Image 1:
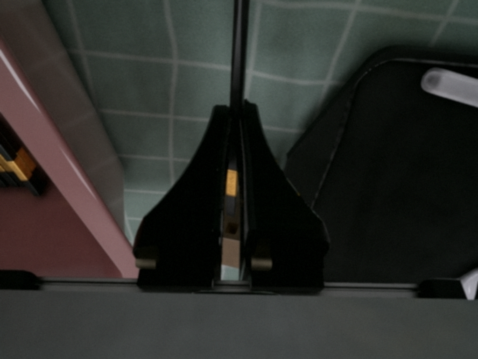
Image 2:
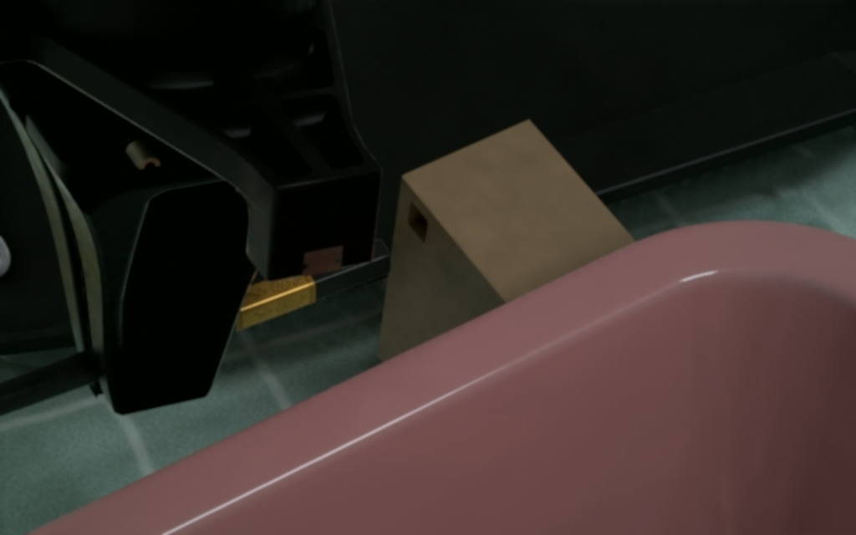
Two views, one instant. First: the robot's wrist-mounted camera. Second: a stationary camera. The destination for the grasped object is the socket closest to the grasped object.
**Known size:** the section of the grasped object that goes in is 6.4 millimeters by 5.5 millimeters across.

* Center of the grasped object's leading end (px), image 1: [231, 212]
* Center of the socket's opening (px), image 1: [231, 228]
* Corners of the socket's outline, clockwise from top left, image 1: [228, 221], [239, 223], [235, 234], [224, 232]
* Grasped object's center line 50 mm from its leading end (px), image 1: [234, 144]
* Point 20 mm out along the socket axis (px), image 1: [228, 206]
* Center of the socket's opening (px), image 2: [417, 222]
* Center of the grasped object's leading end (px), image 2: [386, 255]
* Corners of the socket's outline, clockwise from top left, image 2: [410, 200], [428, 221], [424, 244], [407, 223]
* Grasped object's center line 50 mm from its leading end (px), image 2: [168, 336]
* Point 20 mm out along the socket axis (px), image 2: [338, 258]
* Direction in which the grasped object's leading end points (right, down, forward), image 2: [0.89, -0.34, 0.31]
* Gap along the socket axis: 8.0 mm
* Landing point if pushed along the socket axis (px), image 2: [418, 240]
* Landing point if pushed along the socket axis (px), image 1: [232, 220]
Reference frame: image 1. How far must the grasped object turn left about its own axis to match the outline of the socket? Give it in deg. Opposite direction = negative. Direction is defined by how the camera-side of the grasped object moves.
1.8
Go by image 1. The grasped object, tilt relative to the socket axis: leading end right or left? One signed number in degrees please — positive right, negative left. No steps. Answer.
-7.2
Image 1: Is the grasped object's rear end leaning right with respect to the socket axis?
Yes
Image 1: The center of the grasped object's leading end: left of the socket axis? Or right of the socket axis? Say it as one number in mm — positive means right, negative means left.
1.2
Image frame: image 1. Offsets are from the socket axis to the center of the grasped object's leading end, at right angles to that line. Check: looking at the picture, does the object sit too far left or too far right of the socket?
Too far right
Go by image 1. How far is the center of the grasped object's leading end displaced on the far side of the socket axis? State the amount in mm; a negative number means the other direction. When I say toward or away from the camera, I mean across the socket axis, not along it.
5.1
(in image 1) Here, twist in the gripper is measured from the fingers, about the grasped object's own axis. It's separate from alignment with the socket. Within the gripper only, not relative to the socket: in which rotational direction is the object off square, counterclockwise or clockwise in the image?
Clockwise
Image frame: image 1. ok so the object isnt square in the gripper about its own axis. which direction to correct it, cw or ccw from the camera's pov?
ccw
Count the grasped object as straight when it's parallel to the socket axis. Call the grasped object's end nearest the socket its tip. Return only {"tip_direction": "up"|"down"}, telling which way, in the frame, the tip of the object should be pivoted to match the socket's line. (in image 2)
{"tip_direction": "up"}
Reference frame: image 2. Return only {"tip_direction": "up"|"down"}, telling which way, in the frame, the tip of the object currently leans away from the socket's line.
{"tip_direction": "down"}
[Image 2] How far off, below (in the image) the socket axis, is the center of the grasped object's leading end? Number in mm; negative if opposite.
3.6
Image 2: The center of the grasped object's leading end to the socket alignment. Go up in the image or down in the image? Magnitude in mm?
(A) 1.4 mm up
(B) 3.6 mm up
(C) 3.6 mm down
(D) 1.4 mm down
B
